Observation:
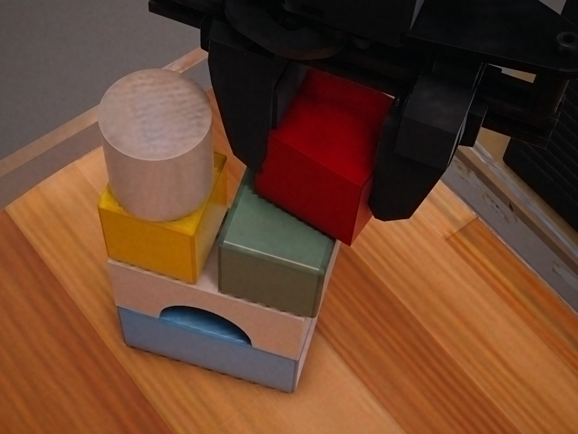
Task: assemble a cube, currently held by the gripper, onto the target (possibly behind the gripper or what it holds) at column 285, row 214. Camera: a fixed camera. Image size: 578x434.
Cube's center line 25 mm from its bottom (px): [337, 128]
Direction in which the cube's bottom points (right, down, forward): [-0.05, 0.53, 0.85]
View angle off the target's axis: 31°
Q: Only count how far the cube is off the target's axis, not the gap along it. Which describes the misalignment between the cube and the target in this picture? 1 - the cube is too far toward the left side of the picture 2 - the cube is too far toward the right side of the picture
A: 2
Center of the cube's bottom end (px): [329, 182]
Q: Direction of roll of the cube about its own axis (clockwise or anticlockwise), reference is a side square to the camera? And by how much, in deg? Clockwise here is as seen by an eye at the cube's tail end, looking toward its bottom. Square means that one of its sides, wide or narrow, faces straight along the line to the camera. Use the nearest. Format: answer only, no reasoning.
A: Clockwise, 25°
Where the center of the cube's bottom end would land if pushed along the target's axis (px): [328, 185]
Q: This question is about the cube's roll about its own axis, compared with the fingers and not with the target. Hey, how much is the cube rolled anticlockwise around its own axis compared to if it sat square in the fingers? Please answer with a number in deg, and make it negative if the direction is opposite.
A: -11
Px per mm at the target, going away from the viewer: 3.1
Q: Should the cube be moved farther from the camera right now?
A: No
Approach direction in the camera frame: [-0.05, 0.52, 0.85]
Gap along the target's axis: 2 mm
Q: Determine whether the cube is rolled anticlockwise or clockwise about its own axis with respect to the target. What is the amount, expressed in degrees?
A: Clockwise, 16°
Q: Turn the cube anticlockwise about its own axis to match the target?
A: Yes
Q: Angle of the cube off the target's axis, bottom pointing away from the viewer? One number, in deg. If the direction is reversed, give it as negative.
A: 0
